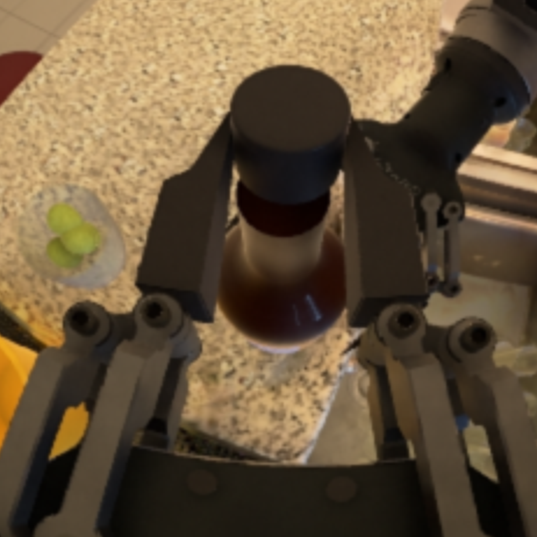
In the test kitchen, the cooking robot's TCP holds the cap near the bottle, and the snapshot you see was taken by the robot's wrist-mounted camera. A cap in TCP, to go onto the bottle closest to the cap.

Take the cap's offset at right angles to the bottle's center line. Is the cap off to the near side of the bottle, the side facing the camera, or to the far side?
far

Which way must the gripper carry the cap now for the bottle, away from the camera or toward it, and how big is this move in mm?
Toward the camera, 8.2 mm.

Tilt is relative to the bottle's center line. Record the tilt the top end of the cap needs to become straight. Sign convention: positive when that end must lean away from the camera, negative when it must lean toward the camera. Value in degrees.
-9°

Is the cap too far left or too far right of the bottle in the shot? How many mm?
Right, 1.2 mm

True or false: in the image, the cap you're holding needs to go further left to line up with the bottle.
True

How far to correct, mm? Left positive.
1.2 mm
